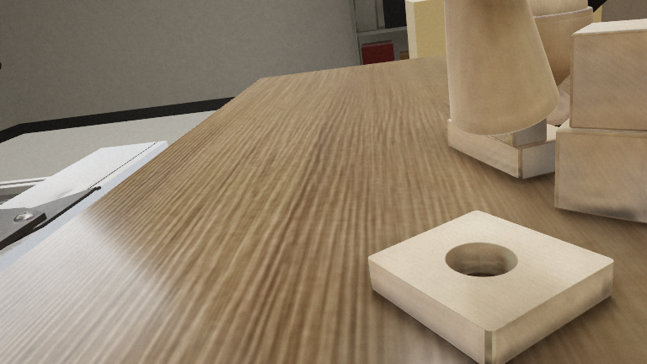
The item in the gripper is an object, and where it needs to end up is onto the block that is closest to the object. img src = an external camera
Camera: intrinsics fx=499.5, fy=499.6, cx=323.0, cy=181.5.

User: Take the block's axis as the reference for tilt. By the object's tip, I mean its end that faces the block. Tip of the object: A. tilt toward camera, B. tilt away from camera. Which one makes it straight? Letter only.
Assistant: A
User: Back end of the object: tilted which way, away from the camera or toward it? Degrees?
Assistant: Toward the camera, 17.2°
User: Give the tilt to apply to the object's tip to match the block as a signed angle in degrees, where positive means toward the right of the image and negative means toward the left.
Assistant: -8.4°
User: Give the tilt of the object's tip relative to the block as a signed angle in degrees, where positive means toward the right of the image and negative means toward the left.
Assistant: +8.4°
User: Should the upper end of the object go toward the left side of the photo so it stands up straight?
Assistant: No
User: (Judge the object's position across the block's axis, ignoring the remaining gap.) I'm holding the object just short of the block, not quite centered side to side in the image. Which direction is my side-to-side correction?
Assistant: Leftward.
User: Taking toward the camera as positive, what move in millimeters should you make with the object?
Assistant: 2.4 mm
